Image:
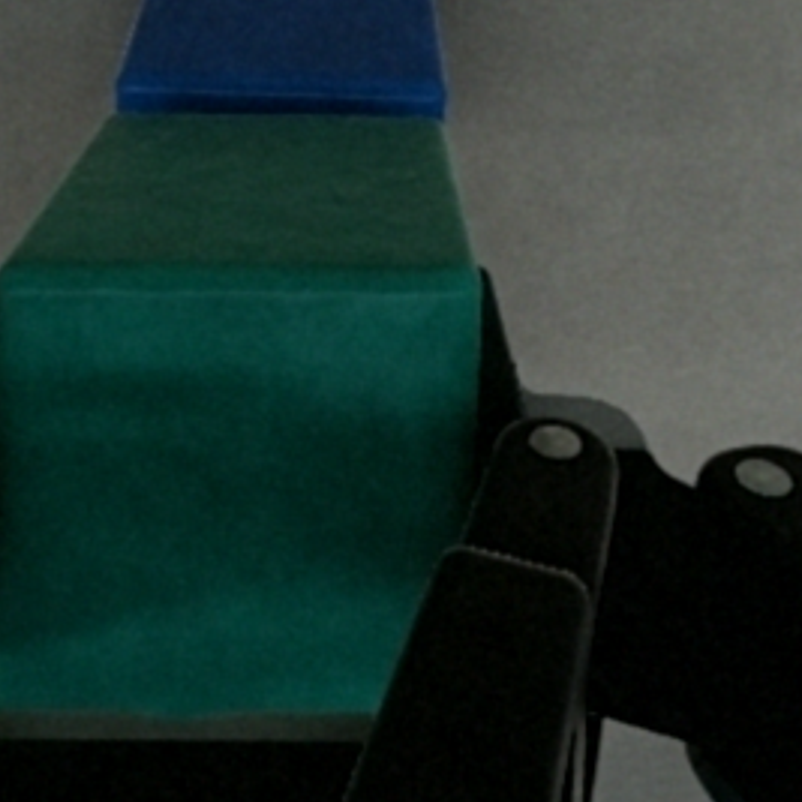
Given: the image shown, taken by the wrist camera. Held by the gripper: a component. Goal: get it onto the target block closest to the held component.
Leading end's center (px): (271, 278)
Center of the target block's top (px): (277, 216)
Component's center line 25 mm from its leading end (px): (255, 374)
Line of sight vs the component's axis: 26°
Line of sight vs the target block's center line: 42°
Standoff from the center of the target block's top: 12.4 mm
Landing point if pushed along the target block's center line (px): (276, 217)
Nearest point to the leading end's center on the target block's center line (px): (272, 277)
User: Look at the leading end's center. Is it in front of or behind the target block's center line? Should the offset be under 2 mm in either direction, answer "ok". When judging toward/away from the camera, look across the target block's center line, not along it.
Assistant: ok
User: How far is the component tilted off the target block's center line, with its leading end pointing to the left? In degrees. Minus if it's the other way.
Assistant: -2
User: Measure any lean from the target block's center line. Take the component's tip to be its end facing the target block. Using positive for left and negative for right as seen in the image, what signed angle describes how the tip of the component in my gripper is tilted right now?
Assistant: -2°
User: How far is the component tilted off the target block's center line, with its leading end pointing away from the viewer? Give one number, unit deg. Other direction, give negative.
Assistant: 20
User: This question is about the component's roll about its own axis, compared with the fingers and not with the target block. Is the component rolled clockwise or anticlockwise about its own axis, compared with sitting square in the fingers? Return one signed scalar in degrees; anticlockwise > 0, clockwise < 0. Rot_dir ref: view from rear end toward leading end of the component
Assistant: 1
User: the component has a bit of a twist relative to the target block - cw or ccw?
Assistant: ccw
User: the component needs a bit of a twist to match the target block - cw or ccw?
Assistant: cw
